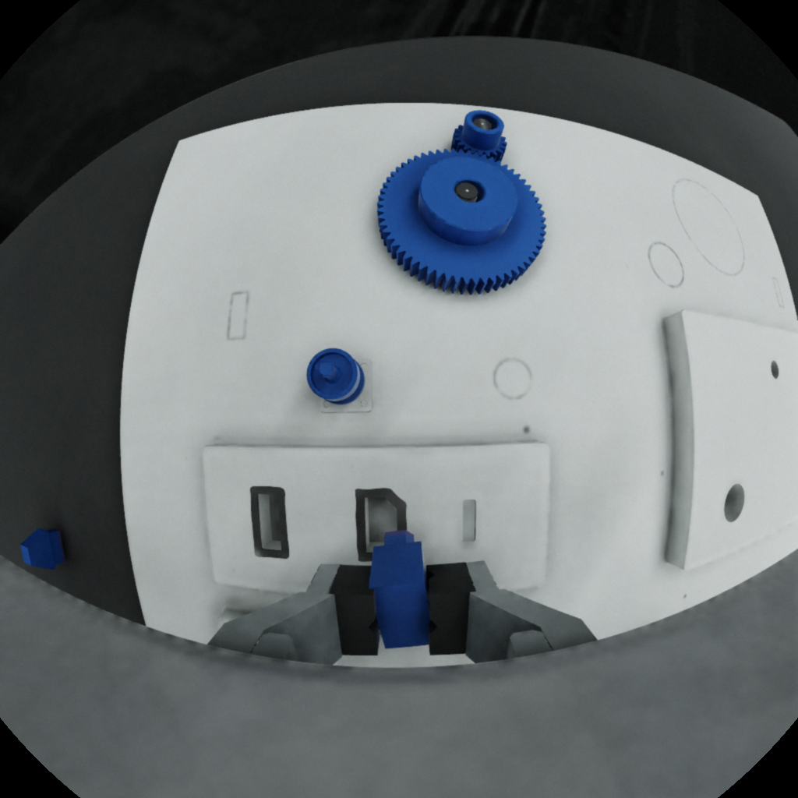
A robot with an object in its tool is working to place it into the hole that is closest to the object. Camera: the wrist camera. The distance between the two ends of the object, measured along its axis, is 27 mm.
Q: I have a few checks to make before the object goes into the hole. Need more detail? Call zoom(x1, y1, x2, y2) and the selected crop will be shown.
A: zoom(300, 440, 500, 640)
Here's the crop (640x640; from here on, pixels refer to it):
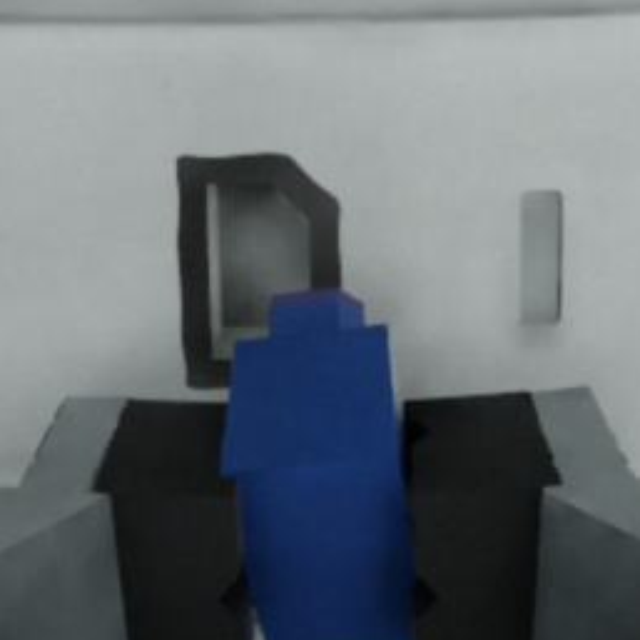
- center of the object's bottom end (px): [329, 366]
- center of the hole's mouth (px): [259, 275]
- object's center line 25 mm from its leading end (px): [330, 555]
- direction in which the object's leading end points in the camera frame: [0.01, -0.17, 0.99]
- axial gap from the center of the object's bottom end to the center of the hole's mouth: 9 mm
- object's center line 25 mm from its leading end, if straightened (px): [330, 486]
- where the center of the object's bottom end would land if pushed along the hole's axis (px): [329, 335]
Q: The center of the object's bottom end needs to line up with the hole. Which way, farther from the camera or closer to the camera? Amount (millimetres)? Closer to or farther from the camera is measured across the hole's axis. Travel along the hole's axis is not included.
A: closer, 6 mm
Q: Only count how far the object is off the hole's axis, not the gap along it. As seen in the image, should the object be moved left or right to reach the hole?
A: Left
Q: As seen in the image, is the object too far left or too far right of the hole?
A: Too far right
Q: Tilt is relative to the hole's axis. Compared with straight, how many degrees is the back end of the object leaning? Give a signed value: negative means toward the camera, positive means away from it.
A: +15°
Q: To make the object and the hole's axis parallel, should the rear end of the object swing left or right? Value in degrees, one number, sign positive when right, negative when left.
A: -1
